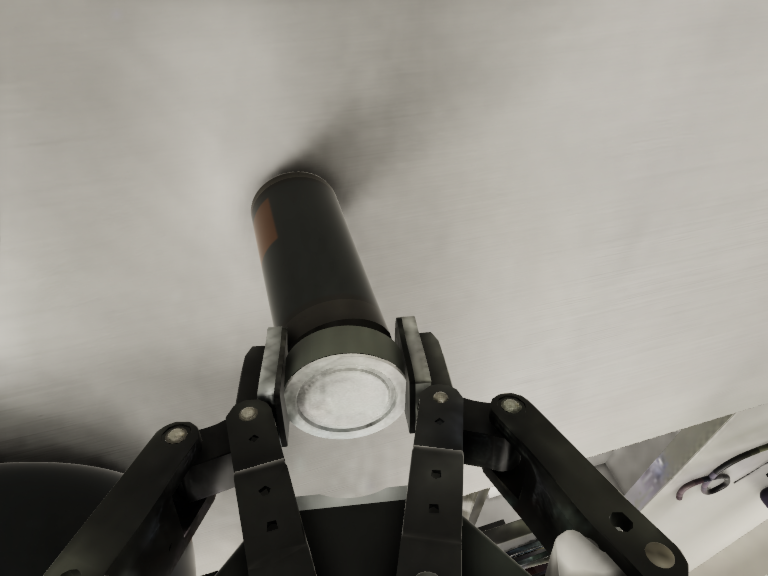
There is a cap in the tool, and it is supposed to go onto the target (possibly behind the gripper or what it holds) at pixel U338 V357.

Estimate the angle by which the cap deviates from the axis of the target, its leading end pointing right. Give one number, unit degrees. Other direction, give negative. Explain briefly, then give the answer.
Leading end at [344, 370]
10 mm back along its center line: [346, 393]
If it were straight, that would be at [351, 395]
The difference has a component of 4.9 px left
At about 3.15 px/mm, that's 4.9 / 3.15 = 1.6 mm
Its rear end leans asin(1.6 / 10) = 9° that way, so its leading end points right
So: 9

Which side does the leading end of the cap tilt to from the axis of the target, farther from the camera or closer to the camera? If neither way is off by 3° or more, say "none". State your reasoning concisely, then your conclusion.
Leading end at [344, 370]
10 mm back along its center line: [346, 393]
If it were straight, that would be at [351, 395]
The difference has a component of 2.6 px closer to the camera
At about 1.66 px/mm, that's 2.6 / 1.66 = 1.6 mm
Its rear end leans asin(1.6 / 10) = 9° that way, so its leading end points farther from the camera
So: farther

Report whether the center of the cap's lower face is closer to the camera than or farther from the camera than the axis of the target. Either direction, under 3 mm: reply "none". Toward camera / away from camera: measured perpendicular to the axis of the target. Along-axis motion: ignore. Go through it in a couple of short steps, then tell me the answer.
Leading end at [344, 370], target at [338, 357]
Gap along the axis ≈ 10.3 mm
Pushed straight on, it lands at [337, 346]
Its miss has a component of 10.7 px closer to the camera
Scale that way ≈ 1.69 px/mm
Offset = 10.7 / 1.69 = 6.3 mm
So: closer
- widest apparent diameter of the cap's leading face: 121 px
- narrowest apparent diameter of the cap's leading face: 82 px
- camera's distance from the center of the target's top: 19.0 cm
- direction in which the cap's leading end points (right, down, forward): [-0.12, -0.62, 0.77]
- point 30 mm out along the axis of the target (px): [360, 430]
